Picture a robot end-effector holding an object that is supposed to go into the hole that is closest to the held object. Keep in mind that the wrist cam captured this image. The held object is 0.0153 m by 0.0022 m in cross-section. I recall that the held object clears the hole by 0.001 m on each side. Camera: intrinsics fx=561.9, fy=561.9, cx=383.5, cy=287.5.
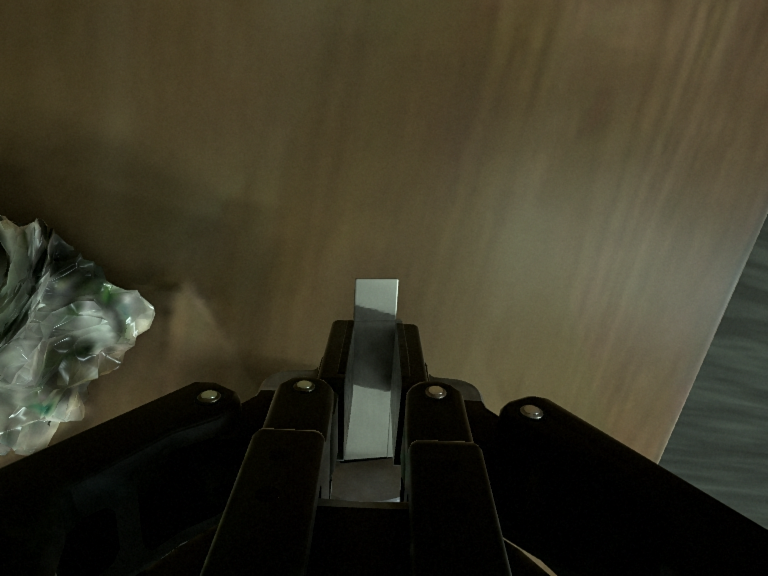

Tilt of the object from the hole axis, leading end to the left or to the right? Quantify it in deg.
0 deg
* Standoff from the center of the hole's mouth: 3.2 mm
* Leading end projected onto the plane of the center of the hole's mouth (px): (367, 465)
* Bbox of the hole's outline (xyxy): [337, 449, 395, 463]
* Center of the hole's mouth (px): (366, 456)

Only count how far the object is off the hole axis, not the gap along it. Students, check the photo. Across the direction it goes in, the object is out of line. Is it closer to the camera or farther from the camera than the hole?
Closer

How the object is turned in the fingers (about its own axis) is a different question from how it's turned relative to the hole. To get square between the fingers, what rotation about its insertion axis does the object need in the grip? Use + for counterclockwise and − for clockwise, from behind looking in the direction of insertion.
-13°

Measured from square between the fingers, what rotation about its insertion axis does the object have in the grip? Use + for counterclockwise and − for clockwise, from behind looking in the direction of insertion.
13°

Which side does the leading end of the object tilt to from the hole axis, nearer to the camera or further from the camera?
Nearer

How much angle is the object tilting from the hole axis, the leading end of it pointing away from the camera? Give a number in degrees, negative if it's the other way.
-3
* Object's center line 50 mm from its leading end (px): (376, 297)
